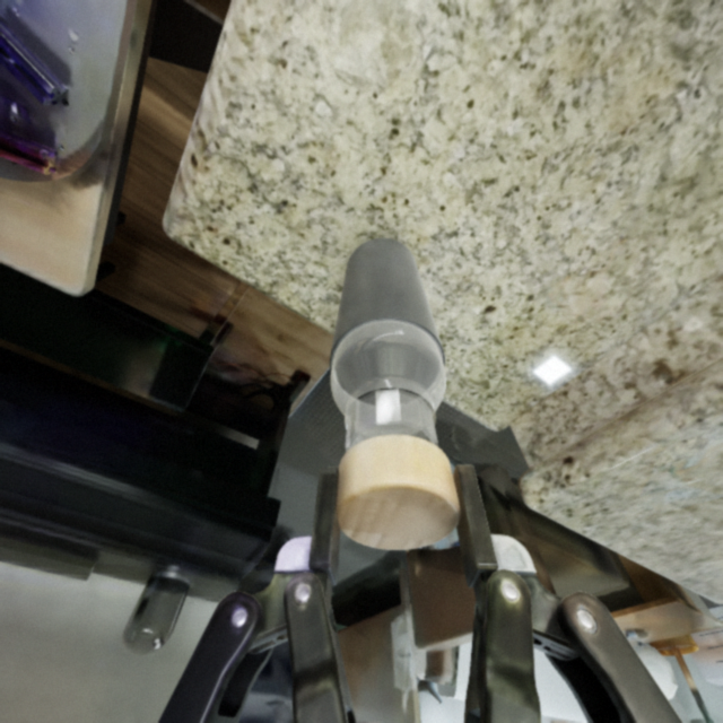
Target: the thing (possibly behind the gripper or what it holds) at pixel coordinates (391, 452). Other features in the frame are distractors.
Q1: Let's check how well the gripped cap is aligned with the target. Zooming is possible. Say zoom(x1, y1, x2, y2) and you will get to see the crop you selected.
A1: zoom(330, 390, 500, 560)
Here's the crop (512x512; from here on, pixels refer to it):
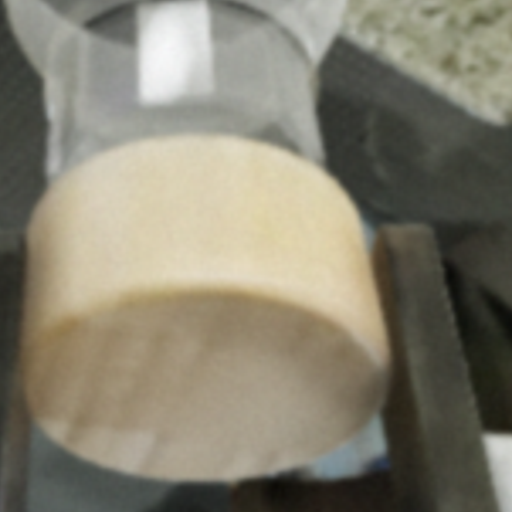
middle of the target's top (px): [185, 189]
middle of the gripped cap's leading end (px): [192, 244]
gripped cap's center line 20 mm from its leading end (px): [200, 373]
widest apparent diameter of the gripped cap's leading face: 333 px
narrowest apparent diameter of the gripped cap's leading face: 206 px
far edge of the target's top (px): [190, 271]
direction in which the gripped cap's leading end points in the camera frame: [0.02, -0.58, 0.81]
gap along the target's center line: 8 mm
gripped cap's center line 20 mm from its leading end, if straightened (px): [199, 374]
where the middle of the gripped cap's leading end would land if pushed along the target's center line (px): [189, 199]
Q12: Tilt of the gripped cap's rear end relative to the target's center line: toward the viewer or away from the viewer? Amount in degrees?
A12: toward, 1 degree
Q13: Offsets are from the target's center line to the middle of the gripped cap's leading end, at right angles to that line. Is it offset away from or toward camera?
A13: Away
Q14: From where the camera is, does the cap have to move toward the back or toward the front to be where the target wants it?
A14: front
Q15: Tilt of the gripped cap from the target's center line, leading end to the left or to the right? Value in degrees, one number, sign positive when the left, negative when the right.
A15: 0
